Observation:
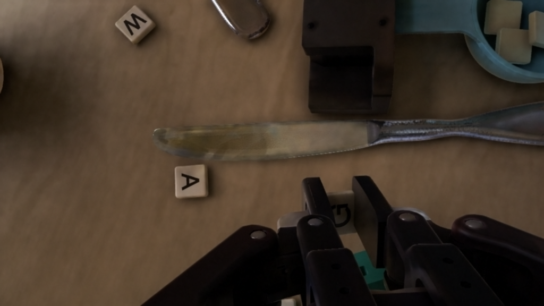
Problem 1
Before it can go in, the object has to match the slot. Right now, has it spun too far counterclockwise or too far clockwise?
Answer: counterclockwise
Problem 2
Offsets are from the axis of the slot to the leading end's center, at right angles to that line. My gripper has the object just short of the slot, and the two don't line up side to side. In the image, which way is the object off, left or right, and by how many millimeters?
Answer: Right, 2.0 mm
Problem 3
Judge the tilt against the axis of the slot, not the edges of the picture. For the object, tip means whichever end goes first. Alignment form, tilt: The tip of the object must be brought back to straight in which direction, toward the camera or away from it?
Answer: The tip must be brought back 3.9° away from the camera.
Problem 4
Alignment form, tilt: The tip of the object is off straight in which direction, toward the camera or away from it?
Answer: The tip is off straight by 3.9° toward the camera.
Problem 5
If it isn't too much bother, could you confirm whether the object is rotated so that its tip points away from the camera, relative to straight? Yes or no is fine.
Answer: No
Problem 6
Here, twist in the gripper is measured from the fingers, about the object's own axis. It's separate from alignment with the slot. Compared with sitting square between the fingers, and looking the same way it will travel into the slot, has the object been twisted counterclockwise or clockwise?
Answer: counterclockwise
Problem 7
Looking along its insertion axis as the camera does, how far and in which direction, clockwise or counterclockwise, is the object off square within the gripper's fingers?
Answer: It's 6.9° counterclockwise off square in the fingers.
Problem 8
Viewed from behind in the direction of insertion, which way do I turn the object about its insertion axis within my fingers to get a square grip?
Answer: Clockwise
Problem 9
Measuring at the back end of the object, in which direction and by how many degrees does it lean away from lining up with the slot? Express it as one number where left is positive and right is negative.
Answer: -13.3°
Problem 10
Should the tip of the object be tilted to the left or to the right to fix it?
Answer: The tip should be tilted to the right.
